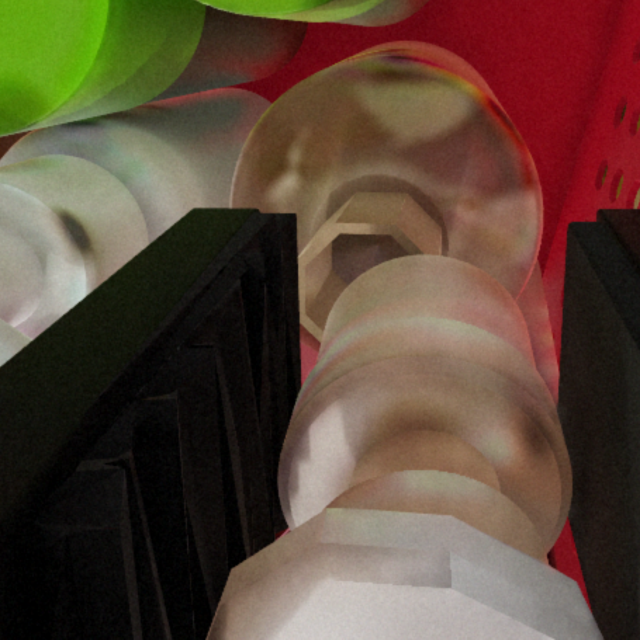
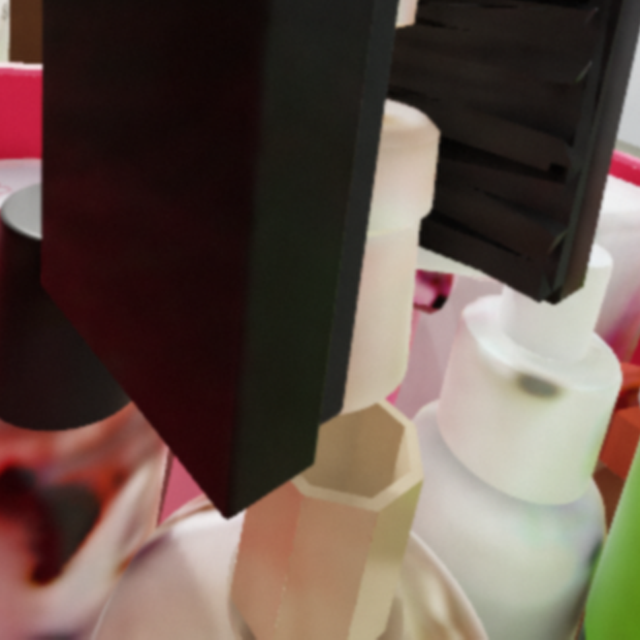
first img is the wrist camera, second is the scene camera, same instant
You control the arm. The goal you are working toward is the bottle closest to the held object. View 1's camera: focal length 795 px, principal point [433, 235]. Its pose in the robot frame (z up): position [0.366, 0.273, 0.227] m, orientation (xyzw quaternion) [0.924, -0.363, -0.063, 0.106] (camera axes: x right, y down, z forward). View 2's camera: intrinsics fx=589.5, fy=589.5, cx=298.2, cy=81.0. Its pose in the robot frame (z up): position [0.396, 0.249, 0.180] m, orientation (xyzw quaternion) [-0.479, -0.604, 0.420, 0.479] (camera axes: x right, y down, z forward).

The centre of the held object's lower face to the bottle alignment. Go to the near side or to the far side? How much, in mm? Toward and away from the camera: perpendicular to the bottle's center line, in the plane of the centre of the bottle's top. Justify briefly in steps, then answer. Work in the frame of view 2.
View 2: leading end at [294, 336], bottle at [339, 432]
View 1: leading end at [426, 352], bottle at [365, 294]
Let g be the gap along the axis, d the offset away from view 2's camera, and s the offset to the right in view 2
s ≈ -7.0 mm
In view 2 it looks 7.2 mm out along the axis: 0.76 g + 0.64 d + 0.04 s = 7.2
In view 1 it looks 3.7 mm out along the axis: 0.33 g + 0.81 d - 0.48 s = 3.7
Solving: g = 14.4 mm, d = -5.5 mm
Answer: Far side, 5.5 mm
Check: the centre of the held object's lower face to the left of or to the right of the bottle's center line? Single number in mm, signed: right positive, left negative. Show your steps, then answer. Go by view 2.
Leading end at [294, 336], bottle at [339, 432]
Gap along the axis ≈ 14.3 mm
Pushed straight on, it lands at [272, 451]
Its miss has a component of 62.6 px left
Scale that way ≈ 8.9 px/mm
Offset = 62.6 / 8.9 = 7.0 mm
Answer: -7.0
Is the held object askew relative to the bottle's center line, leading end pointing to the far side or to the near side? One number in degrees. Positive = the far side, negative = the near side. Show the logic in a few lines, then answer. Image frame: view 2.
Leading end at [294, 336]
10 mm back along its center line: [305, 246]
If it were straight, that would be at [311, 249]
The difference has a component of 1.4 px to the far side
At about 4.49 px/mm, that's 1.4 / 4.49 = 0.3 mm
Its tail end leans asin(0.3 / 10) = 2° that way, so its leading end points to the near side
Answer: -2
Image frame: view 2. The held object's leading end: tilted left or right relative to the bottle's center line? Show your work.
Leading end at [294, 336]
10 mm back along its center line: [305, 246]
If it were straight, that would be at [311, 249]
The difference has a component of 6.4 px left
At about 9.76 px/mm, that's 6.4 / 9.76 = 0.7 mm
Its tail end leans asin(0.7 / 10) = 4° that way, so its leading end points right
Answer: Right
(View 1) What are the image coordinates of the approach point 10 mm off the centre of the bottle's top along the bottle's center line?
[355, 320]
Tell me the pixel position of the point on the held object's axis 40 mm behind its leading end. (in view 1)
[406, 624]
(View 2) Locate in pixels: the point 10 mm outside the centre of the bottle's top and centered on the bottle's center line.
[356, 357]
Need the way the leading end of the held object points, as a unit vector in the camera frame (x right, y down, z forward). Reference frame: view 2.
[-0.12, 0.98, 0.15]
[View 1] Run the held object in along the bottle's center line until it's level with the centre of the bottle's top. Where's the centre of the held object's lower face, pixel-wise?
[431, 310]
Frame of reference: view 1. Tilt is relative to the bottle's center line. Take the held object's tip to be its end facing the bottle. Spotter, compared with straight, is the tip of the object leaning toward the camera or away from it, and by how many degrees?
Toward the camera, 4°
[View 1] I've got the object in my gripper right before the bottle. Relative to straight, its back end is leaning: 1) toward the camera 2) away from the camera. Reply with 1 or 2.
2
